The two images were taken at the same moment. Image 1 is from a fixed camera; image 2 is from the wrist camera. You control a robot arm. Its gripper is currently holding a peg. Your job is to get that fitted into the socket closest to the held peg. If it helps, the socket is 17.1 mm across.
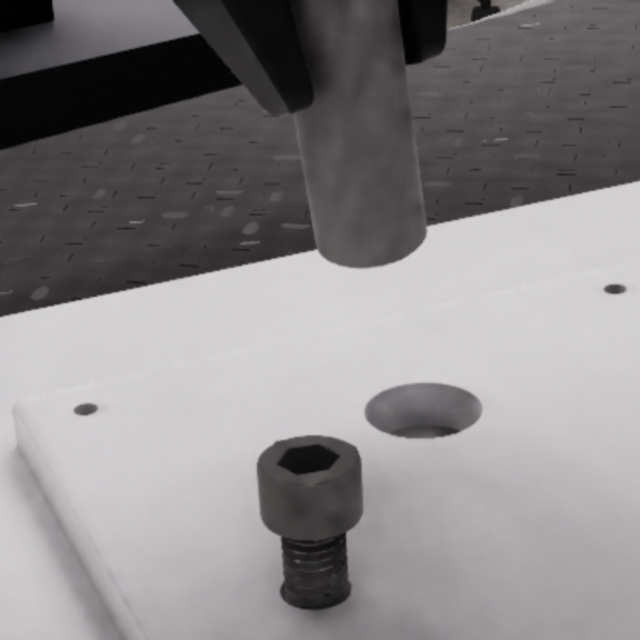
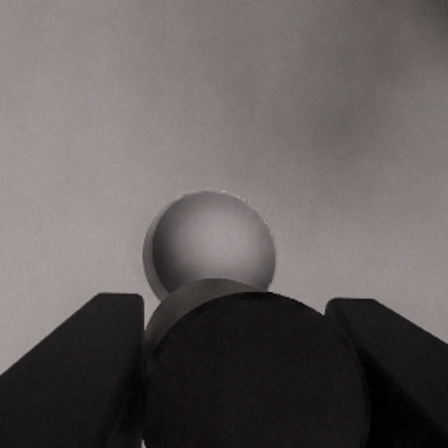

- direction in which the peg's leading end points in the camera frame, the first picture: [0.18, 0.77, 0.61]
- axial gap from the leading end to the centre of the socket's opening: 25 mm
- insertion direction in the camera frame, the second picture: [0.17, 0.01, 0.99]
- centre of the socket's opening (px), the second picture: [208, 256]
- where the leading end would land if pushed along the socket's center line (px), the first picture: [378, 394]
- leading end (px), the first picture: [371, 239]
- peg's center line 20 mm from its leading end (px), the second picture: [227, 369]
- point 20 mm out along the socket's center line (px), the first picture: [419, 286]
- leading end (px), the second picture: [215, 352]

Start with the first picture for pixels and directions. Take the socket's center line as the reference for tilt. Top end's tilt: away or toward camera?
toward

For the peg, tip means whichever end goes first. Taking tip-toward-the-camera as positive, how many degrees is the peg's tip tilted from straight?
-9 degrees

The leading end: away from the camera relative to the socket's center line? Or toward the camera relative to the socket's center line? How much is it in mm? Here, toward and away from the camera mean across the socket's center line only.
away, 5 mm

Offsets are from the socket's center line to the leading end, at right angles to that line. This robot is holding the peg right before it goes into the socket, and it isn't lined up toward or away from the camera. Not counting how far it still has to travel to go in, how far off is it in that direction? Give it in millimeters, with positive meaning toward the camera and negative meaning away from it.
-5 mm
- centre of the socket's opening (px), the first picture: [423, 409]
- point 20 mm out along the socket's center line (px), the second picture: [190, 274]
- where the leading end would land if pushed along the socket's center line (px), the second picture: [235, 317]

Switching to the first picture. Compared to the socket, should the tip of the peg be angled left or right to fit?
Left.

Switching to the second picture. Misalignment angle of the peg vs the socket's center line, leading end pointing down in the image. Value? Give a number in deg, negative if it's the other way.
6

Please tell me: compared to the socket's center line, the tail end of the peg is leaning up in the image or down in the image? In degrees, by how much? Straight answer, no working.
up, 6°
